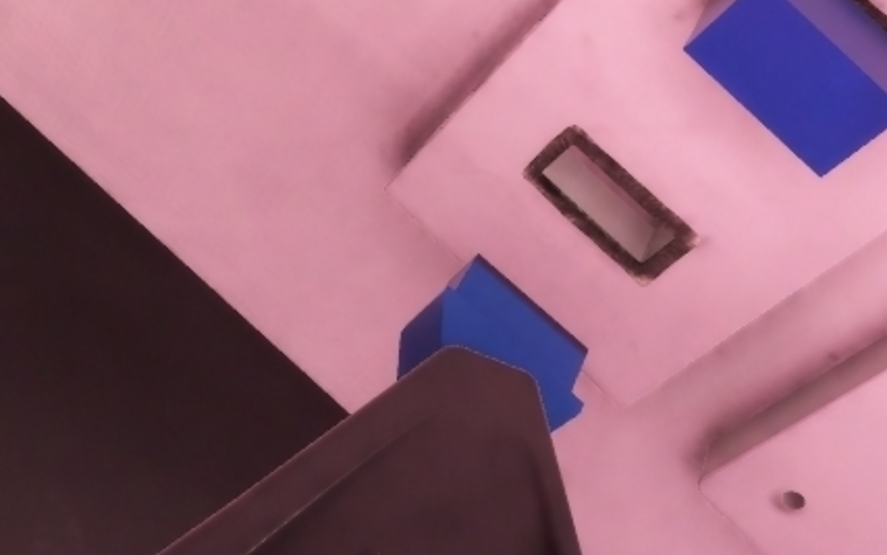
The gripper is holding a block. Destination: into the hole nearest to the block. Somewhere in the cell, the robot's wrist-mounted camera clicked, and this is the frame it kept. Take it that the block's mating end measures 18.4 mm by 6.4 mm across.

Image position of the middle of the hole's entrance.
(607, 206)
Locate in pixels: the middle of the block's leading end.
(518, 314)
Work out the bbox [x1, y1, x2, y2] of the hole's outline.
[539, 142, 677, 267]
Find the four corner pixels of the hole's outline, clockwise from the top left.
(539, 174), (572, 142), (677, 238), (640, 267)
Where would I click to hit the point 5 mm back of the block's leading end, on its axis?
(506, 337)
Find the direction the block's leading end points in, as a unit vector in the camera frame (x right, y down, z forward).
[0.38, -0.47, 0.80]
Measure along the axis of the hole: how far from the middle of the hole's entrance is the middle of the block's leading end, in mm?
22.1 mm
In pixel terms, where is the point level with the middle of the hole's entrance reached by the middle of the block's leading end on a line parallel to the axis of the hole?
(566, 228)
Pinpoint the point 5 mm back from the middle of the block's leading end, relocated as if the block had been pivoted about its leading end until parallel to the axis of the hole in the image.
(505, 337)
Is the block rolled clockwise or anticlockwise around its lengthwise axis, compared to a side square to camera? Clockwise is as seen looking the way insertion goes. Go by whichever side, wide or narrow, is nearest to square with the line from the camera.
clockwise
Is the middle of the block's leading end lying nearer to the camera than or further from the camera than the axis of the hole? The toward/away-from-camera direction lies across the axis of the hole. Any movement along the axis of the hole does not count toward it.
further
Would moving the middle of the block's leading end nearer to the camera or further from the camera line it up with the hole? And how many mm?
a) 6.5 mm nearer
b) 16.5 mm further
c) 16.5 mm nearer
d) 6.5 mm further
a
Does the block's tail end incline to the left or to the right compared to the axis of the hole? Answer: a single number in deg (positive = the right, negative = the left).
+1.4
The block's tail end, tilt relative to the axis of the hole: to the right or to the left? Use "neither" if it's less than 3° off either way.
neither
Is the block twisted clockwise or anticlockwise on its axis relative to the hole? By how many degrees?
anticlockwise, 0.7°
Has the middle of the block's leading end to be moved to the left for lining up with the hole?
no
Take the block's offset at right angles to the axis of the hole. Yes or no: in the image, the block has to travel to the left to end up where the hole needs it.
No
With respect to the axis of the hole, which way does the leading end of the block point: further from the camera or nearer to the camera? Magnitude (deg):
nearer, 0.1°
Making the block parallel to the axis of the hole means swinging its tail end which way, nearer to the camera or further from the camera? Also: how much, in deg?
nearer, 0.1°
